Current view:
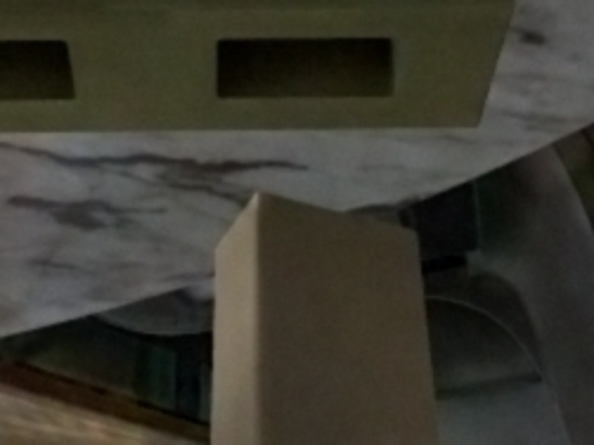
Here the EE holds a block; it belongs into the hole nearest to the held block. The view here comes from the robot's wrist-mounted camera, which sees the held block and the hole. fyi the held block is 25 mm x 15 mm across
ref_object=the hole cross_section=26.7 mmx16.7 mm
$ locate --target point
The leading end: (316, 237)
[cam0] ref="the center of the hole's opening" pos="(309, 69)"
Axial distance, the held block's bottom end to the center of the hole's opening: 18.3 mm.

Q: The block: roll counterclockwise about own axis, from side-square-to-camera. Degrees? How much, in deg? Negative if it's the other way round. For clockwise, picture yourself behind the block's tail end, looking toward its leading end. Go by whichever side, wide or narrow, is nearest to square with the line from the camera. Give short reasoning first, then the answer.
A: Across its leading end, its midline runs from (235, 217) to (394, 256)
Square to the camera, that would run from (228, 240) to (404, 233)
So it's rolled about 26° clockwise
Answer: -26
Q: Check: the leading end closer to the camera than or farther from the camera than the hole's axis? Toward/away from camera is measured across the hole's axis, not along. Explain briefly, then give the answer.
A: Leading end at (316, 237), hole at (309, 69)
Gap along the axis ≈ 18.3 mm
Pushed straight in, it lands at (311, 118)
Its miss has a component of 49.5 px farther from the camera
Scale that way ≈ 3.36 px/mm
Offset = 49.5 / 3.36 = 14.7 mm
Answer: Farther
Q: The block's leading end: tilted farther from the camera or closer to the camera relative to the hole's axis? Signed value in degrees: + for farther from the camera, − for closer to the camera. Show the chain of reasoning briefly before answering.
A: If it were straight, the block would be seen about 67° from end-on
It's seen about 57° from end-on
Its tail end leans 67 - 57 = 10° closer to the camera, so its leading end points farther from the camera
Answer: +10
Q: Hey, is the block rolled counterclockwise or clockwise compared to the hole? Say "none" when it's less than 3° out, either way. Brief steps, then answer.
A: Across its leading end, its midline runs from (235, 217) to (394, 256)
Matched to the hole, that would run from (228, 237) to (404, 237)
So it's rolled about 23° clockwise
Answer: Clockwise
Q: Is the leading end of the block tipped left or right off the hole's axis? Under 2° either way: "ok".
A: ok
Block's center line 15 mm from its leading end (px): (320, 338)
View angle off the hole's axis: 60°
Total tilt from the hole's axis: 10°
